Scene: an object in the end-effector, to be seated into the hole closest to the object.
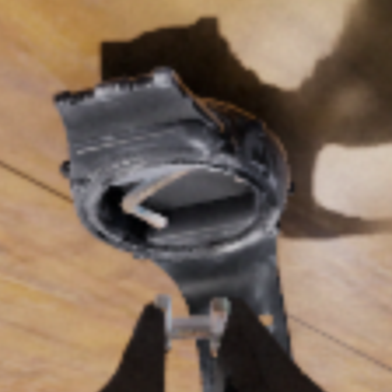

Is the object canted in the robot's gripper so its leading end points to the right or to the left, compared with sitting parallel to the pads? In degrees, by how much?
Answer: Can't tell exactly from this view: somewhere between 29 degrees left and 15 degrees right. I'd look again from closer, or from another side.

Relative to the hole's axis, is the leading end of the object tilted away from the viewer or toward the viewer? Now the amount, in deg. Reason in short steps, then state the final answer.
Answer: If it were straight, the object would be seen about 66° from end-on
It's seen about 52° from end-on
Its tail end leans 66 - 52 = 14° toward the viewer, so its leading end points away from the viewer
=> 14 degrees away

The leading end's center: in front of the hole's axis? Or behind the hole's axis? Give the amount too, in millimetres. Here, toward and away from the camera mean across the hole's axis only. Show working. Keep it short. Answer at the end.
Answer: Leading end at [191, 315], hole at [180, 211]
Gap along the axis ≈ 26.0 mm
Pushed straight in, it lands at [191, 200]
Its miss has a component of 11.6 px toward the viewer
Scale that way ≈ 2.37 px/mm
Offset = 11.6 / 2.37 = 4.9 mm
=> 4.9 mm in front
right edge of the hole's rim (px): [262, 211]
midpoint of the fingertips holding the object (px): [189, 324]
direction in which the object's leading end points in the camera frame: [-0.03, -0.58, 0.81]
